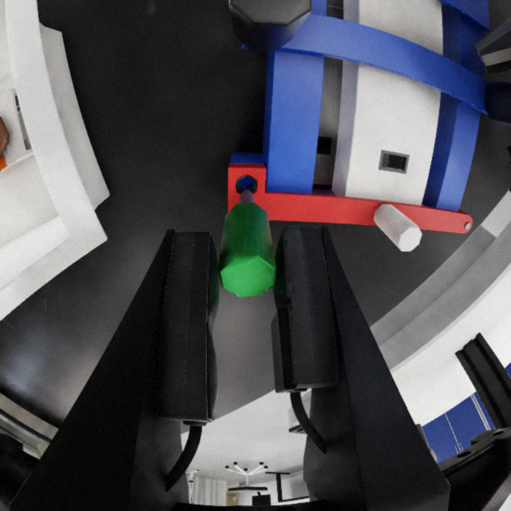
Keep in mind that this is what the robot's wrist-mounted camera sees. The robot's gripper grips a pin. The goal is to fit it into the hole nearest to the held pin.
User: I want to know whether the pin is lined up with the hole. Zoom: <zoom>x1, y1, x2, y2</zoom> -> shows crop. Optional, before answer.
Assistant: <zoom>190, 150, 290, 250</zoom>
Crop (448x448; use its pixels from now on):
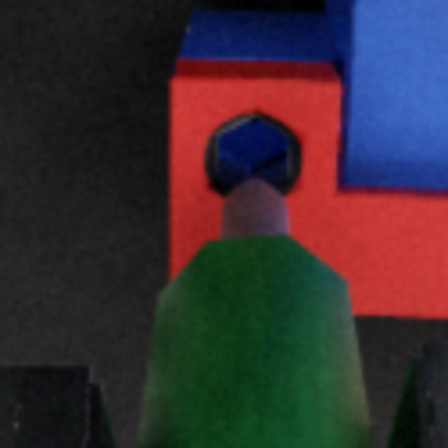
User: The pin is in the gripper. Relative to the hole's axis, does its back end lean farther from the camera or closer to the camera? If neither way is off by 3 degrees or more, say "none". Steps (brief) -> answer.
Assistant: If it were straight, the pin would be seen about 18° from end-on
It's seen about 23° from end-on
Its back end leans 23 - 18 = 5° farther from the camera, so its leading end points closer to the camera
=> Farther
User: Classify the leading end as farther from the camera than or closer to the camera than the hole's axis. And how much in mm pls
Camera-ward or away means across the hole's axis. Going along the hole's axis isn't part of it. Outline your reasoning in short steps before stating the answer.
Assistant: Leading end at (254, 191), hole at (253, 160)
Gap along the axis ≈ 3.1 mm
Pushed straight in, it lands at (254, 182)
Its miss has a component of 21.3 px farther from the camera
Scale that way ≈ 9.91 px/mm
Offset = 21.3 / 9.91 = 2.1 mm
=> 2.1 mm farther
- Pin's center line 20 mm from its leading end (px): (255, 291)
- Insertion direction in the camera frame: [-0.03, -0.53, 0.85]
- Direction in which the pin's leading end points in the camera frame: [-0.03, -0.60, 0.80]
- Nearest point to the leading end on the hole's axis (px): (253, 169)
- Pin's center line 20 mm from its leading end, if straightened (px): (255, 269)
